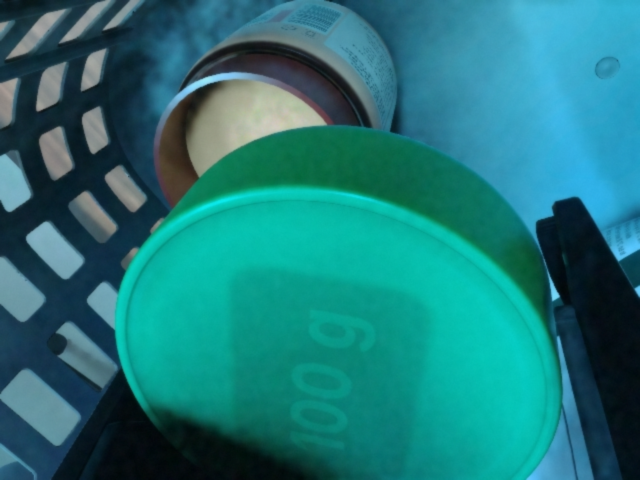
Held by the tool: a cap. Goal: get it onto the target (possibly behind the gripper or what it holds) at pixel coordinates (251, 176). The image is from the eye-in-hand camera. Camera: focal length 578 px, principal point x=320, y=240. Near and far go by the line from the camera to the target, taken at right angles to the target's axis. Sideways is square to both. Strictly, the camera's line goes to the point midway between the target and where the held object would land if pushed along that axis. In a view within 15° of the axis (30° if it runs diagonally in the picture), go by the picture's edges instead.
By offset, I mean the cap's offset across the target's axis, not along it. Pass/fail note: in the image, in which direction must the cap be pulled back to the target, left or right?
Left
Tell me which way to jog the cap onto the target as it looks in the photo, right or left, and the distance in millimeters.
Left, 31.0 millimeters
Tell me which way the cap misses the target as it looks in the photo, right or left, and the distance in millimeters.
Right, 31.0 millimeters
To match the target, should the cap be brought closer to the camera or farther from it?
Farther
